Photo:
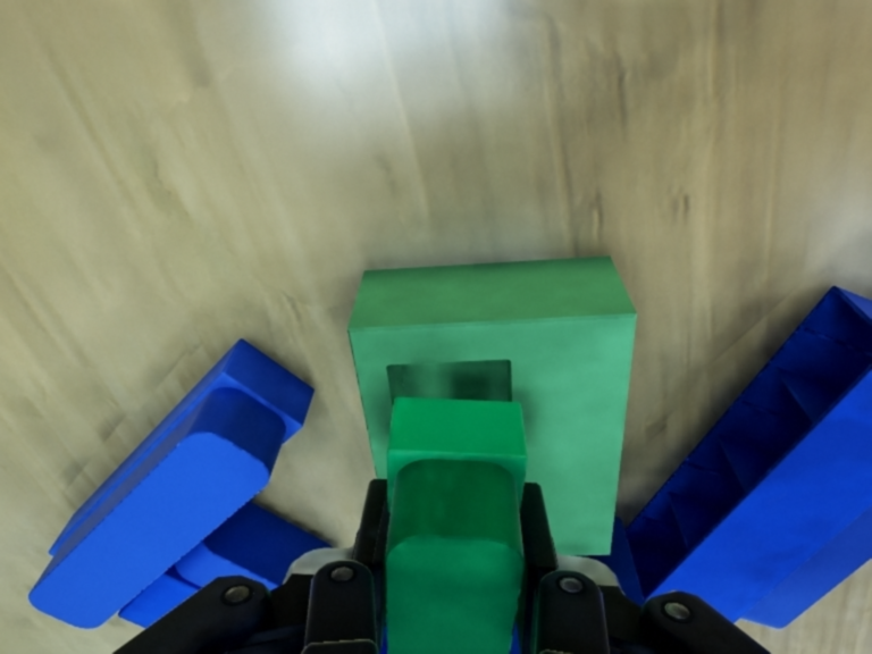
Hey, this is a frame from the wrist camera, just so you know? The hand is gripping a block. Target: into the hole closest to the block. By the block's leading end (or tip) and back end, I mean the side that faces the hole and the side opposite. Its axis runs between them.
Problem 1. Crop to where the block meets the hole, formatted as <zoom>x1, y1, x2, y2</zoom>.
<zoom>150, 130, 670, 650</zoom>
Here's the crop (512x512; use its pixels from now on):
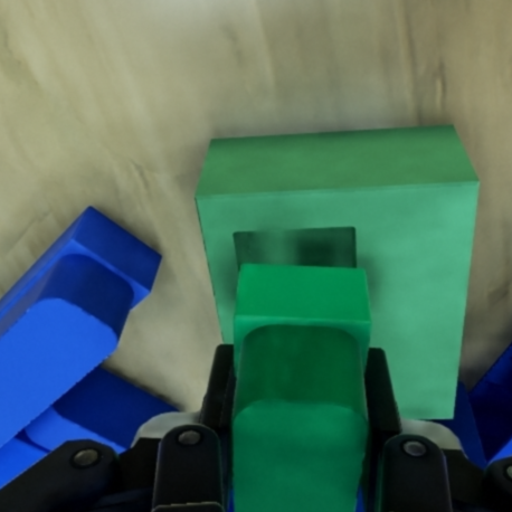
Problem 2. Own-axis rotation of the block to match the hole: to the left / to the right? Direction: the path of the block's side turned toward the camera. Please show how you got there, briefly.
Across its leading end, its midline runs from [241, 351] to [353, 356]
Matched to the hole, that would run from [241, 355] to [354, 351]
So it's rolled about 6° to the right
Answer: Left
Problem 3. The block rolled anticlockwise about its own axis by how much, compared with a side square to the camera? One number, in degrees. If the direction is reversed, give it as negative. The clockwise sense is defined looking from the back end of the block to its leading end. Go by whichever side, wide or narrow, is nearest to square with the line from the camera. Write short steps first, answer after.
Across its leading end, its midline runs from [241, 351] to [353, 356]
Square to the camera, that would run from [241, 352] to [354, 354]
So it's rolled about 2° clockwise
Answer: -2
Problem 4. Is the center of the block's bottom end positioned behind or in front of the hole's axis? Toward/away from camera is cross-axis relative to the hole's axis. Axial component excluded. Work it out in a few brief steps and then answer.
Leading end at [297, 353], hole at [301, 316]
Gap along the axis ≈ 16.1 mm
Pushed straight in, it lands at [298, 312]
Its miss has a component of 4.1 px toward the viewer
Scale that way ≈ 2.43 px/mm
Offset = 4.1 / 2.43 = 1.7 mm
Answer: In front
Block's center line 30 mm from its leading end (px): [296, 451]
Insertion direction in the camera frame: [0.04, -0.54, 0.84]
